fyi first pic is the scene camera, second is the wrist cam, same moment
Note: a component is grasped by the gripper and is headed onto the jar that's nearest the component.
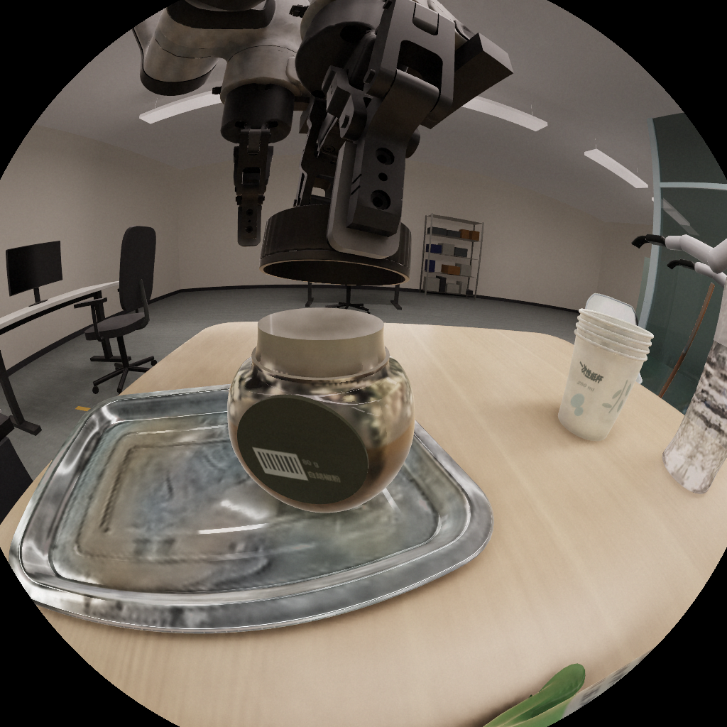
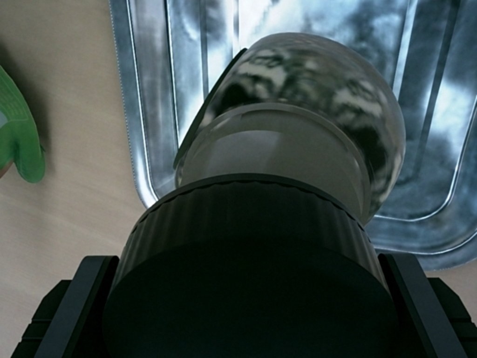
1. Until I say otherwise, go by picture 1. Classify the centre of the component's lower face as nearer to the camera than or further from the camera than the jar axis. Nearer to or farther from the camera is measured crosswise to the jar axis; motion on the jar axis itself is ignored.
Further

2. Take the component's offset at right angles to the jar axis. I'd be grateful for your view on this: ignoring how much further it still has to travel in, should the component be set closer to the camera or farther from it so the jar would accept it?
closer

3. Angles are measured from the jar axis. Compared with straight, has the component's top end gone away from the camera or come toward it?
Away

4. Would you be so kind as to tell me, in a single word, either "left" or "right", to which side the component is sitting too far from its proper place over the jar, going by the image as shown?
right

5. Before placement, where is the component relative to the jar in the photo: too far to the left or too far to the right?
It's too far to the right.
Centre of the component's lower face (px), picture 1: [334, 275]
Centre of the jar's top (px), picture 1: [320, 320]
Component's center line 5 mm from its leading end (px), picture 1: [335, 263]
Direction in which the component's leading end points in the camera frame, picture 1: [-0.08, 0.99, 0.15]
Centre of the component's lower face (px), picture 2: [247, 276]
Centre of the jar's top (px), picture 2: [263, 218]
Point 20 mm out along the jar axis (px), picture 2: [249, 260]
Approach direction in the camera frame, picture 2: [0.24, -0.43, 0.87]
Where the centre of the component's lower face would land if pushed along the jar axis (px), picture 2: [261, 233]
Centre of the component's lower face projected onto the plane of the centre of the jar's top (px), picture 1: [332, 319]
